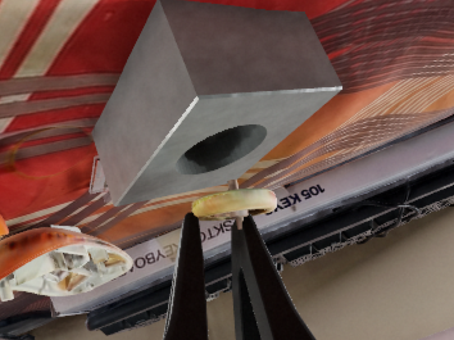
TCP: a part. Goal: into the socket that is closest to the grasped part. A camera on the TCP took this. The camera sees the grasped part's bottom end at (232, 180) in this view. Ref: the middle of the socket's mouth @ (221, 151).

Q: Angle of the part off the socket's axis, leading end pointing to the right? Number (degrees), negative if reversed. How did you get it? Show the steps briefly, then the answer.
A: Leading end at (232, 180)
10 mm back along its center line: (236, 215)
If it were straight, that would be at (245, 212)
The difference has a component of 9.0 px to the left
At about 3.54 px/mm, that's 9.0 / 3.54 = 2.5 mm
Its back end leans asin(2.5 / 10) = 14° that way, so its leading end points to the right
Final answer: 14

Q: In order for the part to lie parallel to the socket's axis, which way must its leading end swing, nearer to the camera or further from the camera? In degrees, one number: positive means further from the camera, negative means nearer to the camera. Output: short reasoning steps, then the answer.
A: If it were straight, the part would be seen about 75° from end-on
It's seen about 80° from end-on
Its back end leans 80 - 75 = 5° further from the camera, so its leading end points nearer to the camera
Final answer: 5

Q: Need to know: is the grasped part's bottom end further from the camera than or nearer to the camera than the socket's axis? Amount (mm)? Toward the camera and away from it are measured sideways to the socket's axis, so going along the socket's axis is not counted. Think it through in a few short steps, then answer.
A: Leading end at (232, 180), socket at (221, 151)
Gap along the axis ≈ 6.5 mm
Pushed straight in, it lands at (224, 160)
Its miss has a component of 9.3 px further from the camera
Scale that way ≈ 1.08 px/mm
Offset = 9.3 / 1.08 = 8.6 mm
Final answer: 8.6 mm further

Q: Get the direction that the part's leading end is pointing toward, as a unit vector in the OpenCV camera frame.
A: [-0.12, -0.96, 0.24]

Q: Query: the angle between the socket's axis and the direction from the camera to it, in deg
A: 72

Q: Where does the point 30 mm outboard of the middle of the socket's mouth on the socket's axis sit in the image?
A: (262, 255)
